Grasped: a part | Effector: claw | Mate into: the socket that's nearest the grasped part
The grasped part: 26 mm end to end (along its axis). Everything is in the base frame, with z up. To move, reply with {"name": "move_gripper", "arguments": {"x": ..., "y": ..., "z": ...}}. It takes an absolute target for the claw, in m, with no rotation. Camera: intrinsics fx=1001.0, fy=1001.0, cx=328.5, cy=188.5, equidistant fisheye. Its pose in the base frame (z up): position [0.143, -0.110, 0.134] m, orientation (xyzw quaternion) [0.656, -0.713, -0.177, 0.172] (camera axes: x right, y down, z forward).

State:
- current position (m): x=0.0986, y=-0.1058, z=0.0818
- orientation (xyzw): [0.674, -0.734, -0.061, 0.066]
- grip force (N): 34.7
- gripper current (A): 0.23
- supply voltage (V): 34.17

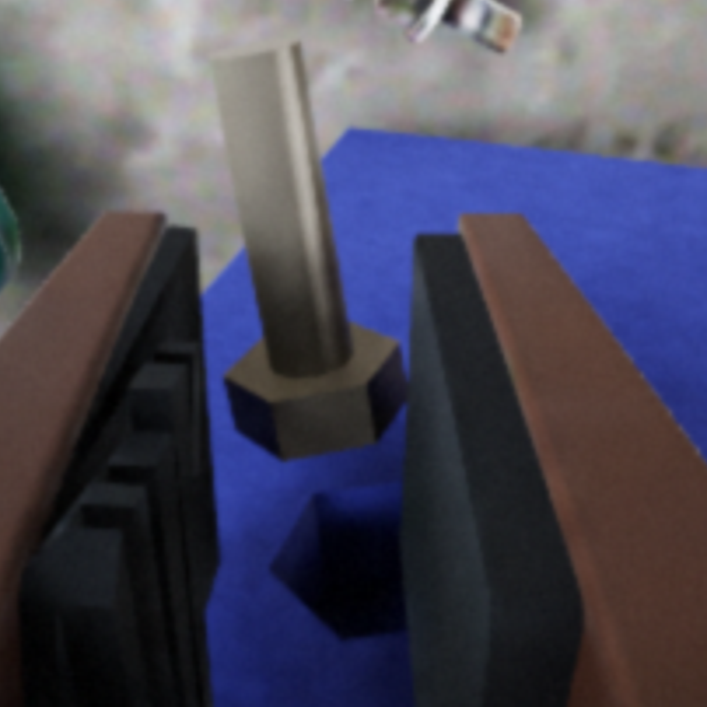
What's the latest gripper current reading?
0.23 A
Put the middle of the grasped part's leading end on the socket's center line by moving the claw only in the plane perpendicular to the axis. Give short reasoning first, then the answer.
Now at x=0.0986, y=-0.1058, z=0.0818
Move by x=0.0000, y=-0.0037, z=-0.0001
x: 0.0986 + 0.0000 = 0.0986
y: -0.1058 - 0.0037 = -0.1095
z: 0.0818 - 0.0001 = 0.0817
Final answer: {"name": "move_gripper", "arguments": {"x": 0.0986, "y": -0.1095, "z": 0.0817}}
